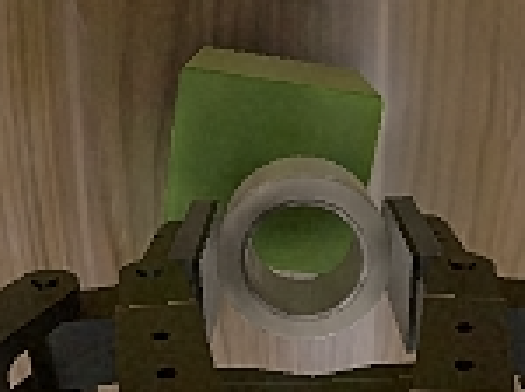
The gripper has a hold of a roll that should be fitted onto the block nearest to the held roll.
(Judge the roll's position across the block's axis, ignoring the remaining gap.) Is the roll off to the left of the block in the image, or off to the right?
It's off to the right.
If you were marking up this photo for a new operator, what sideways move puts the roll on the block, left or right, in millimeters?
Left, 8 mm
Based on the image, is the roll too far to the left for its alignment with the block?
No
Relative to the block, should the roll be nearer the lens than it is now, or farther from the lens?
Nearer
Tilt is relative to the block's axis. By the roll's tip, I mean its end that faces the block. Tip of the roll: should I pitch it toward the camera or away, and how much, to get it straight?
Toward, 5.8°
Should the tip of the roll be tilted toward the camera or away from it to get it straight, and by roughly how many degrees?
Toward the camera, 5.8°
